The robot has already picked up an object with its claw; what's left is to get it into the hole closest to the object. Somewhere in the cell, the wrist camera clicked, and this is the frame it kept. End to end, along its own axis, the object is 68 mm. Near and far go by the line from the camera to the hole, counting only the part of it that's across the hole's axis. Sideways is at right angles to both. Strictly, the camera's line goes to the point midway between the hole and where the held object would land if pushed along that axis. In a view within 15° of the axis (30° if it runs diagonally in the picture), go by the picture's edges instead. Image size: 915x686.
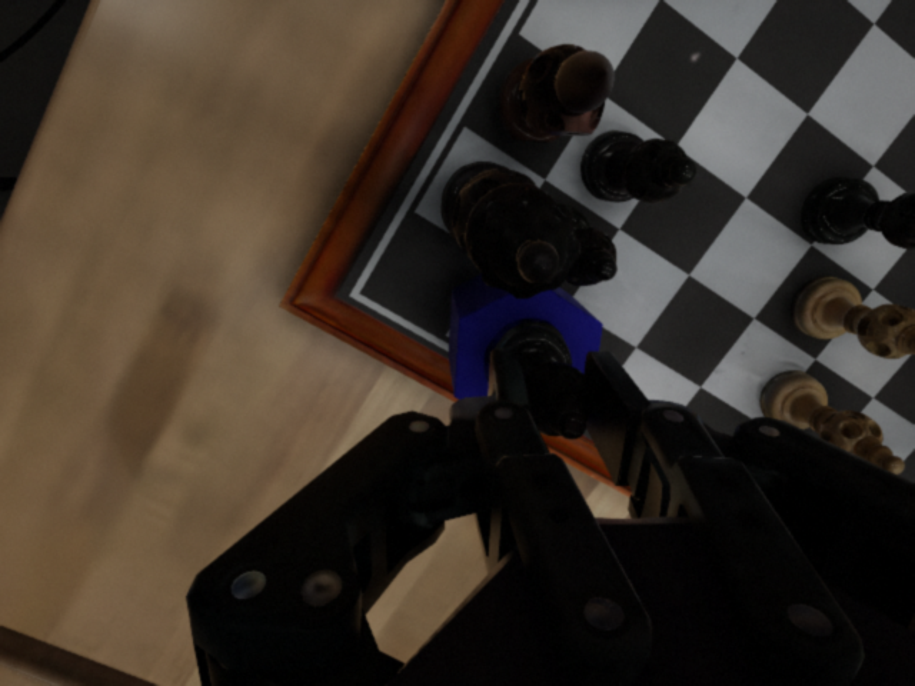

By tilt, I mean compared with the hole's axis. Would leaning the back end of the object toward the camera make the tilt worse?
Yes
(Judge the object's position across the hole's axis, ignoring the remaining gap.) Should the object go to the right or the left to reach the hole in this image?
The left
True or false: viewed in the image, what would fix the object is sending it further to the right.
False
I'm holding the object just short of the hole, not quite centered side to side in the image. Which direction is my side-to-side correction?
Leftward.
